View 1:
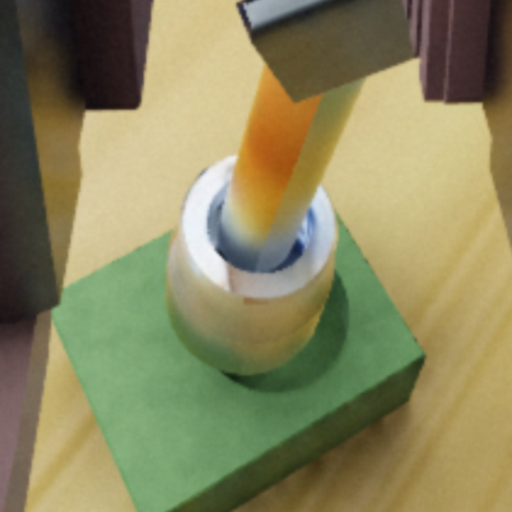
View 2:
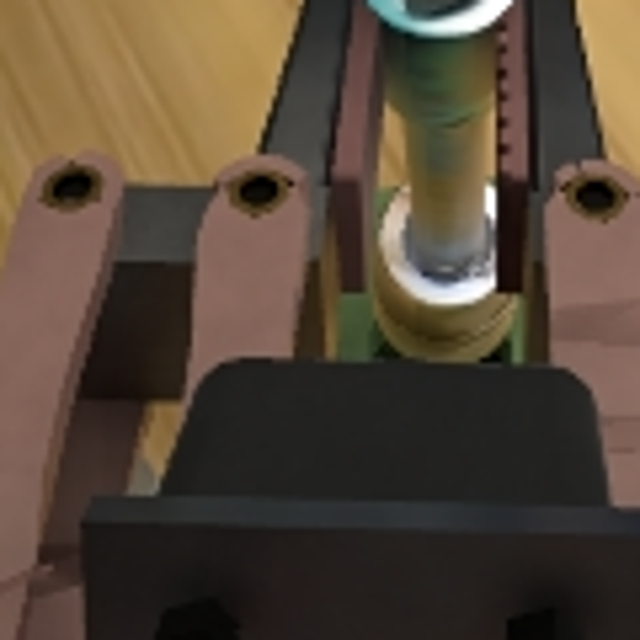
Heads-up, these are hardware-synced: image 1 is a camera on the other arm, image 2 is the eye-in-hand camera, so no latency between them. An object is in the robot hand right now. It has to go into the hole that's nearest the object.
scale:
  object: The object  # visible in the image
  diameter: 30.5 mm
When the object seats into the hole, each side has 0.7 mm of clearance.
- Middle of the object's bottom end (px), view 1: (243, 295)
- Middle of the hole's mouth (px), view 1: (272, 311)
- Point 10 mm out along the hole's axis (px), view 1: (272, 296)
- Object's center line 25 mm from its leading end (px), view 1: (253, 246)
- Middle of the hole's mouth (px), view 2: (439, 352)
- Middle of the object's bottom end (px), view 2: (444, 295)
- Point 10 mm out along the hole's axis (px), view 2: (441, 334)
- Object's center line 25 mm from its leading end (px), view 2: (447, 255)
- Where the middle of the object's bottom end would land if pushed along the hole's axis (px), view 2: (442, 325)
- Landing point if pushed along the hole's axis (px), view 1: (244, 319)
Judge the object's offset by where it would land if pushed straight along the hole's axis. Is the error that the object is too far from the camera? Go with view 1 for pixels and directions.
No
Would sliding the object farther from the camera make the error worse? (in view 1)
No
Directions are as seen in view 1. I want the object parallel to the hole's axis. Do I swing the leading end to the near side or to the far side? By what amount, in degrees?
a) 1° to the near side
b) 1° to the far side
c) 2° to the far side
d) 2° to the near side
c
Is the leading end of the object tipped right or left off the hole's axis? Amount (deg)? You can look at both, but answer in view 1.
6° left
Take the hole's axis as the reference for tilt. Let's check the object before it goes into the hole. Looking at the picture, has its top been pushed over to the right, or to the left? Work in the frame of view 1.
Right
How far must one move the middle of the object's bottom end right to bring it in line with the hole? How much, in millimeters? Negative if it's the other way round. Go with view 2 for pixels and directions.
-0.2
